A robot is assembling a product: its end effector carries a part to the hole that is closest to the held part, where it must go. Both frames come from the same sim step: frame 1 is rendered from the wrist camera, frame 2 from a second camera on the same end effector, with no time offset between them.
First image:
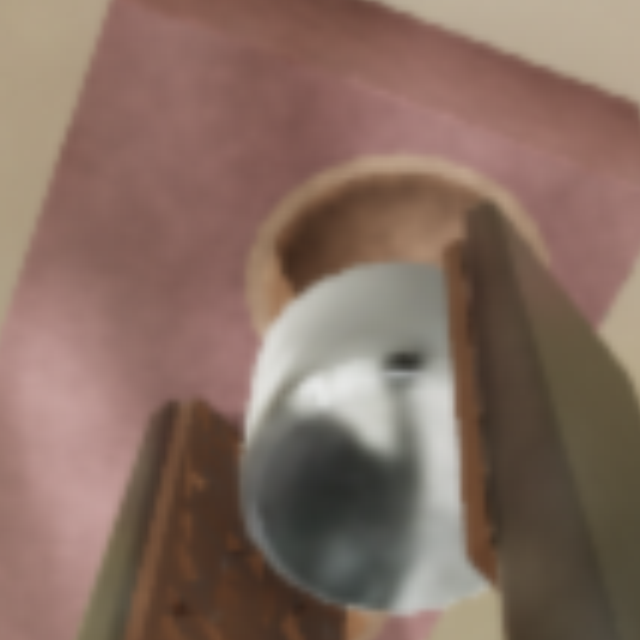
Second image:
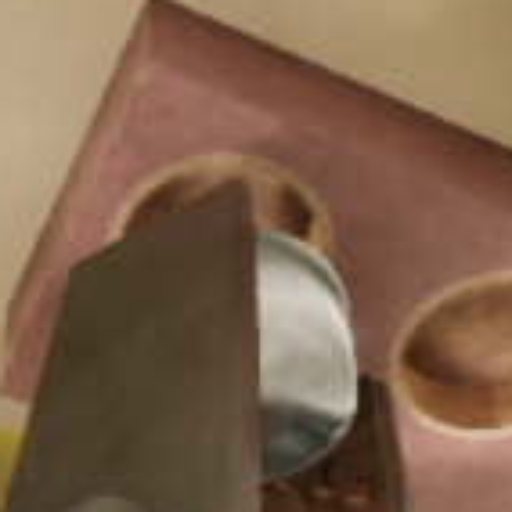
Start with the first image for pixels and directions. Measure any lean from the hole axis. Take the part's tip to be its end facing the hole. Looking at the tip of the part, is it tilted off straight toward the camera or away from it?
Away

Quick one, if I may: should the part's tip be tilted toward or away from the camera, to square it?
Toward

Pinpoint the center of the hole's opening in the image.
(400, 289)

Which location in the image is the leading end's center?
(398, 386)

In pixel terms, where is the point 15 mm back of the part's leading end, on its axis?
(400, 470)

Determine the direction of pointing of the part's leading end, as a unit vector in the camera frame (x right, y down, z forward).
[-0.12, -0.43, 0.89]

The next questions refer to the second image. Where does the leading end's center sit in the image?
(241, 317)

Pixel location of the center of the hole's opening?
(220, 255)

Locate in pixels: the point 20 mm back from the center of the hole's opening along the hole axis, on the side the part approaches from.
(227, 333)

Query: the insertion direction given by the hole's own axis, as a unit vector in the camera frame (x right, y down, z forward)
[-0.02, -0.60, 0.80]

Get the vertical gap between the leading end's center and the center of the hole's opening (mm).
16 mm

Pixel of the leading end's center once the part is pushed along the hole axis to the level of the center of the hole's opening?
(234, 256)

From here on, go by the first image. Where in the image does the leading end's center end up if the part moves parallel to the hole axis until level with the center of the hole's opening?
(398, 305)
